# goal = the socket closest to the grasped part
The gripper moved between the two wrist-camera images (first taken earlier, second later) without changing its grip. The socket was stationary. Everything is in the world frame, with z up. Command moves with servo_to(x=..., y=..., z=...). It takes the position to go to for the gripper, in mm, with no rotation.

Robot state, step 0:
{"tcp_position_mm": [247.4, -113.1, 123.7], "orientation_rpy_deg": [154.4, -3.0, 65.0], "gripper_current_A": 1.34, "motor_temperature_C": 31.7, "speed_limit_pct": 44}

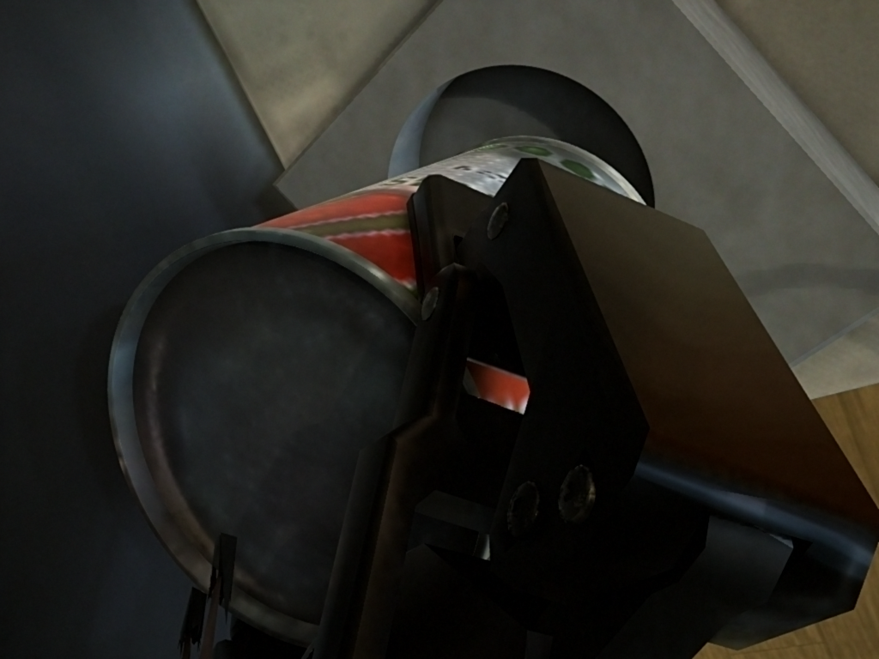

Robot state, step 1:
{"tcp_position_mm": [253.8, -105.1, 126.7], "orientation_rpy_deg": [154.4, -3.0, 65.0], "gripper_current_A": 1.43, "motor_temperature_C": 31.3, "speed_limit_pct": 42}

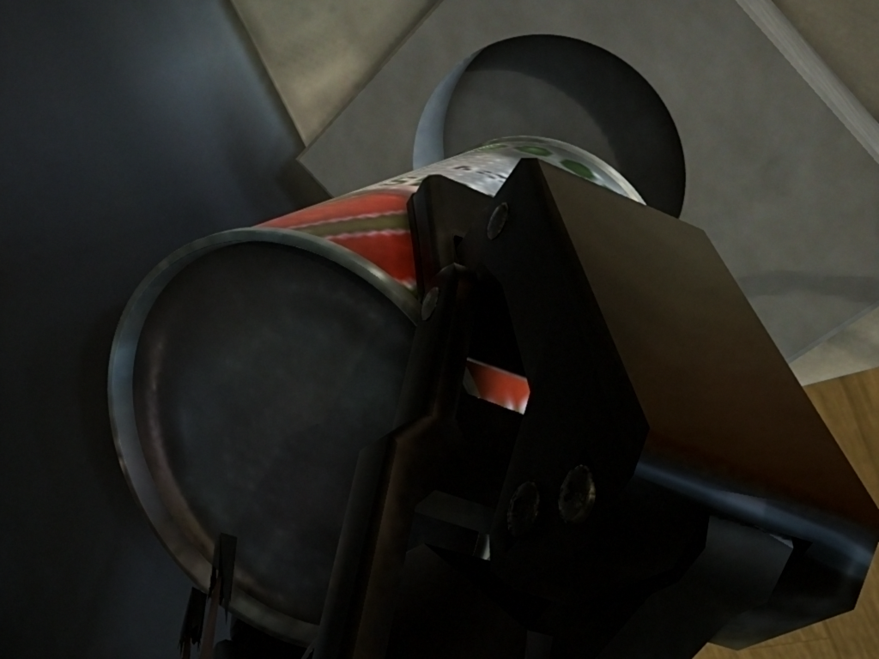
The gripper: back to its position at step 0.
servo_to(x=247.4, y=-113.1, z=123.7)

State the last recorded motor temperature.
31.3 C
